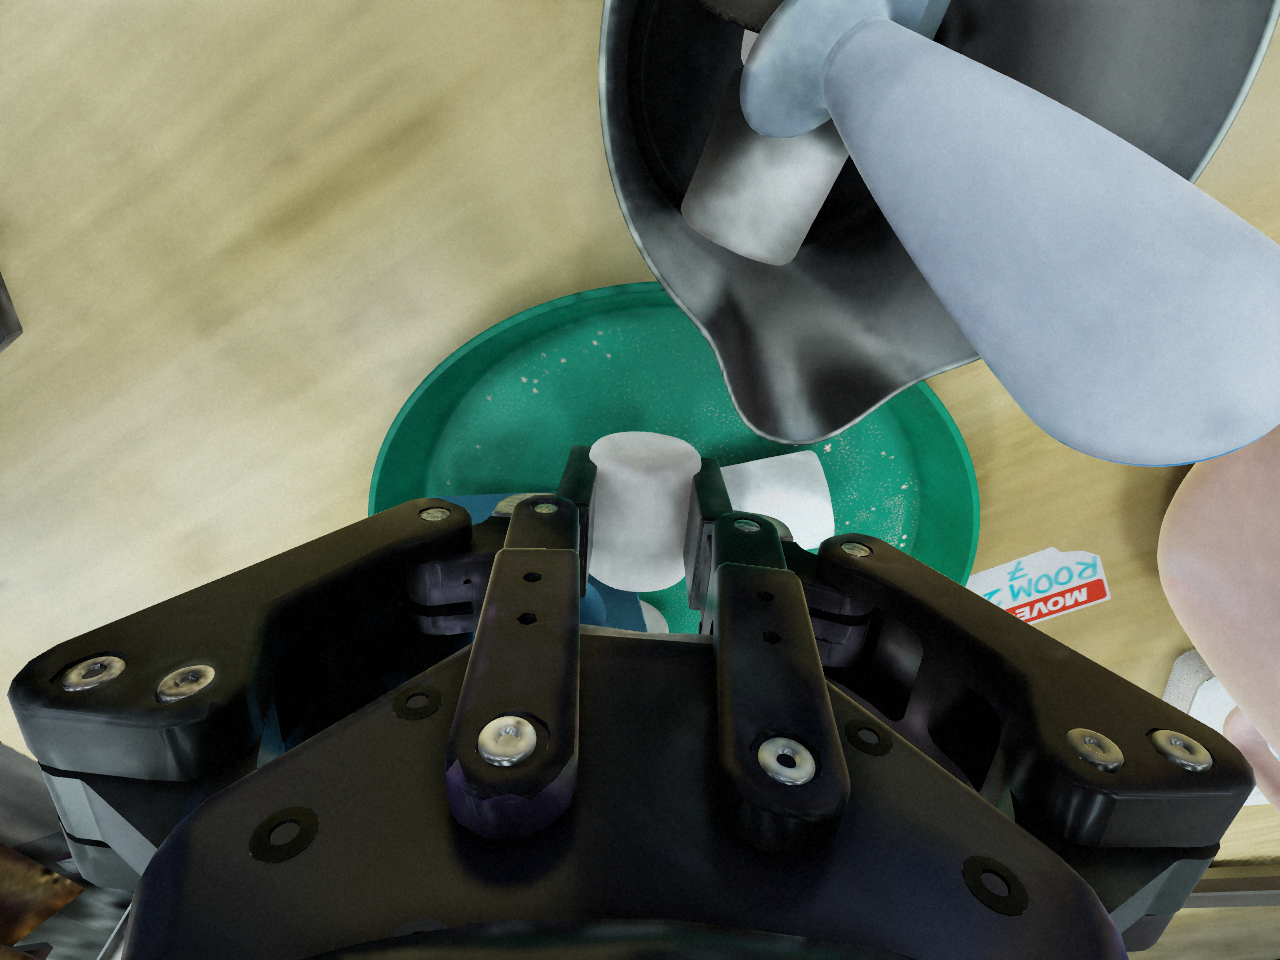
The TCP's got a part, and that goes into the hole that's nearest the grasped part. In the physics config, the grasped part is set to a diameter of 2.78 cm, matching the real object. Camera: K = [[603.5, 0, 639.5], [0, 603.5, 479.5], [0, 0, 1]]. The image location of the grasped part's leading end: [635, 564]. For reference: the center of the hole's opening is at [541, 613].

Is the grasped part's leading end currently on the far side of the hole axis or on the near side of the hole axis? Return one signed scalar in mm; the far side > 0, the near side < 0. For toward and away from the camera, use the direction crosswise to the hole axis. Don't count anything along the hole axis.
14.3
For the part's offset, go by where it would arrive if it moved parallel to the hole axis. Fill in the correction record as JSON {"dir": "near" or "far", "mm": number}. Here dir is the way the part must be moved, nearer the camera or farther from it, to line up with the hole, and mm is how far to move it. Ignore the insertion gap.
{"dir": "near", "mm": 14.3}
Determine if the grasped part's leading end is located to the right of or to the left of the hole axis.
Right
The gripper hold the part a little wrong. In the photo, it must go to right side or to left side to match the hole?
Left side
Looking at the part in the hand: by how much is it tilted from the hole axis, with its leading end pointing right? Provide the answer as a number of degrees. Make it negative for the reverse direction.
-1
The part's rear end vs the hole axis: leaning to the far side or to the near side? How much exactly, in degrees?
9° to the far side
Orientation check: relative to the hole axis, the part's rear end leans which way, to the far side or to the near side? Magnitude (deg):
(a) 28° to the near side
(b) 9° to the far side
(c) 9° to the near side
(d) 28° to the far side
b
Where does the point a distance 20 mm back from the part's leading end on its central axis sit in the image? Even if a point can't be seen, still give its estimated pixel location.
[641, 495]
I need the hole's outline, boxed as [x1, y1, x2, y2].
[473, 569, 605, 667]
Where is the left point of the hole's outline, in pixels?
[474, 611]
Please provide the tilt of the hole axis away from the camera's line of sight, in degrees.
43
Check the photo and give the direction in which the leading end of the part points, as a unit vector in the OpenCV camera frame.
[-0.08, 0.90, 0.42]
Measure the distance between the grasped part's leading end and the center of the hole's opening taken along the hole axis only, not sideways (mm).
4.3
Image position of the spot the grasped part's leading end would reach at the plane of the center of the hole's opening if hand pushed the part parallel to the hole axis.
[634, 576]
